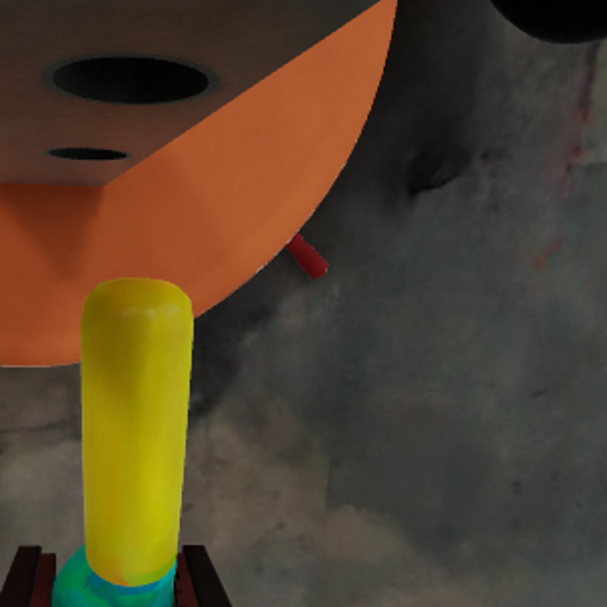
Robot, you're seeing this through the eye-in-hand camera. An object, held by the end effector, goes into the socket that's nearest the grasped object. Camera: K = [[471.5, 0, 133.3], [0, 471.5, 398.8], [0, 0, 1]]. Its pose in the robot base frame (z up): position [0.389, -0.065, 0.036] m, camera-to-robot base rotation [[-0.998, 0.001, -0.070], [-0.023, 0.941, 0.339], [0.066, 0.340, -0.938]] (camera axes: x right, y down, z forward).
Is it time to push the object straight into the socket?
No. Tilt the object's rear end 9° toward the camera, pivoting on its leading end. Move the object 1.5 mm left and 3.6 mm away from the camera. Then slide it straight in.
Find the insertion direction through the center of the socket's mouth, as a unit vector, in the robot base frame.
[0.00, -1.00, 0.00]
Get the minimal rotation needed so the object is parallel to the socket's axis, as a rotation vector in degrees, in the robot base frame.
[9, 0, -1]
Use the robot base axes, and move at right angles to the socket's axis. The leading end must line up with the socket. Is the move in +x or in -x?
+x
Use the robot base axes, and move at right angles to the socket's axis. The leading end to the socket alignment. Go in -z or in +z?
-z
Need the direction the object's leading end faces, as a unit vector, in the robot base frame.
[0.01, -0.99, 0.15]
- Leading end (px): (137, 282)
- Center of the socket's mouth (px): (130, 83)
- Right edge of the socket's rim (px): (208, 85)
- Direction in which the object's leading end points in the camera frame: [0.02, -0.88, -0.48]
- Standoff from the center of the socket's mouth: 23.5 mm
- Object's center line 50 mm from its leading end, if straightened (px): (130, 586)
